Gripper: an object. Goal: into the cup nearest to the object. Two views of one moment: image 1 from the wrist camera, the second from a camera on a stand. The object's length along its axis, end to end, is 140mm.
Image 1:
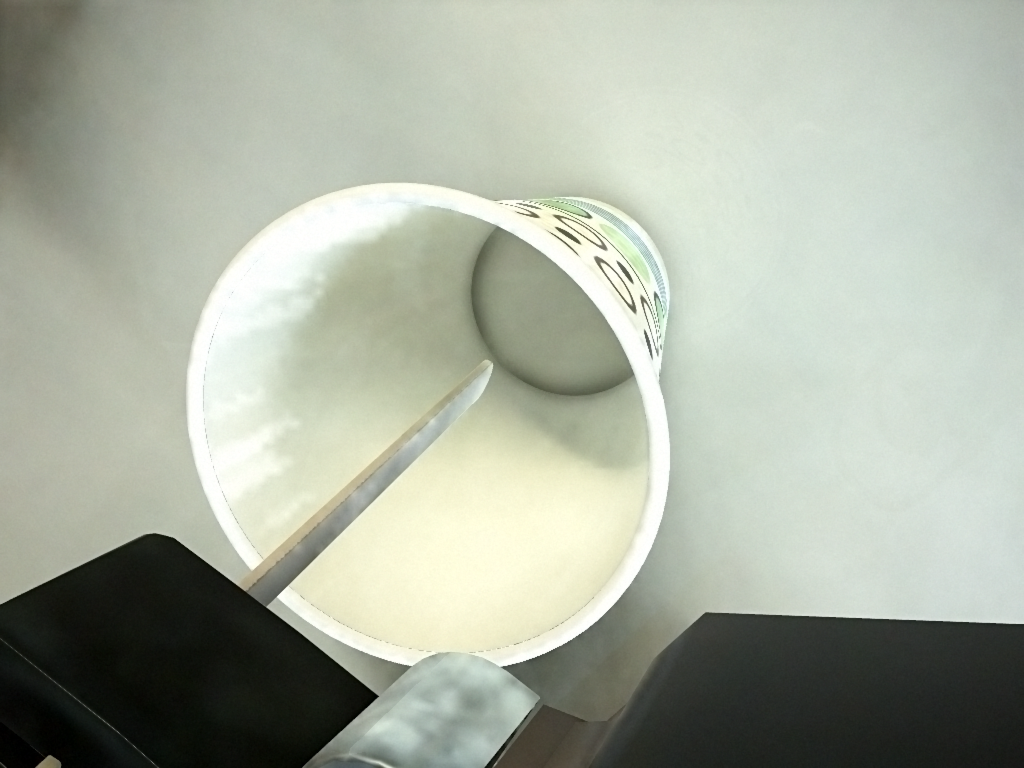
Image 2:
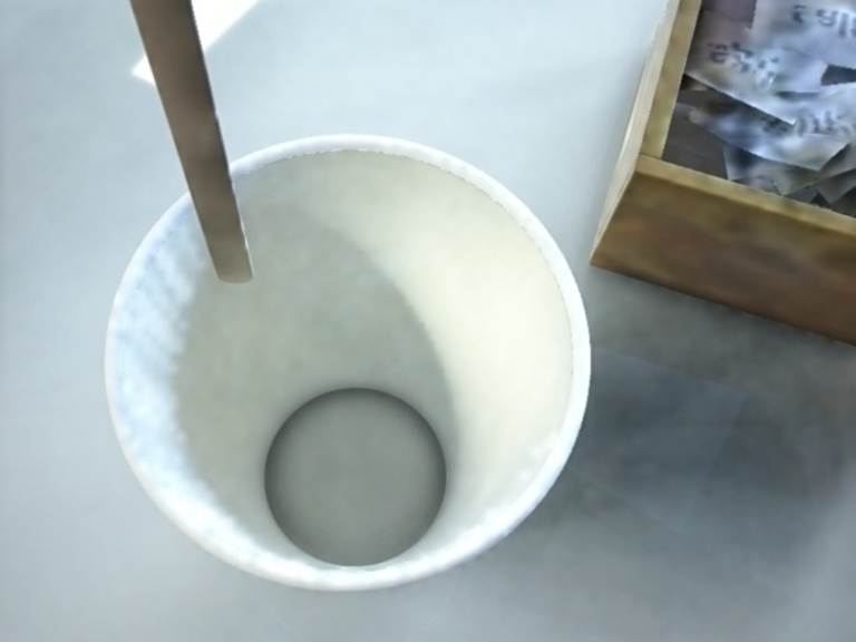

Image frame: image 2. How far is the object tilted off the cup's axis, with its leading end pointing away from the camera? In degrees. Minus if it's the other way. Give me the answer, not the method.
0.0

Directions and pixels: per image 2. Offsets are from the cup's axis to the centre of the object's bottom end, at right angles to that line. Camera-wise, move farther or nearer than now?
Nearer

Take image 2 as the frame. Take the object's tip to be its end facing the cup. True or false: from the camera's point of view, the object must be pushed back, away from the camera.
False
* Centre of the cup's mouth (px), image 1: (411, 443)
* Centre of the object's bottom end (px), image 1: (487, 373)
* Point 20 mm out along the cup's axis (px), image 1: (364, 487)
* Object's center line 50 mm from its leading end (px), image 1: (358, 495)
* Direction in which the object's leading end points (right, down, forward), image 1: [0.29, -0.30, 0.91]
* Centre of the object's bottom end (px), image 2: (236, 280)
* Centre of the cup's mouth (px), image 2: (351, 340)
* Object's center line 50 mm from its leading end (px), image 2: (194, 124)
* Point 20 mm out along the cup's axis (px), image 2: (349, 297)
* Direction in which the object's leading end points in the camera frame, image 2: [-0.07, 0.37, 0.93]
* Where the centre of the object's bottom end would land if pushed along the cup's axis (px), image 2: (240, 294)
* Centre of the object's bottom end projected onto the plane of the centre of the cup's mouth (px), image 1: (498, 363)

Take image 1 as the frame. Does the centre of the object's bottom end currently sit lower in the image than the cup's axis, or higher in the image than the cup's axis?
Higher

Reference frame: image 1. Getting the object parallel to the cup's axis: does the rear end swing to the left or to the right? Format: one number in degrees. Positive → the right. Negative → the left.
0.0
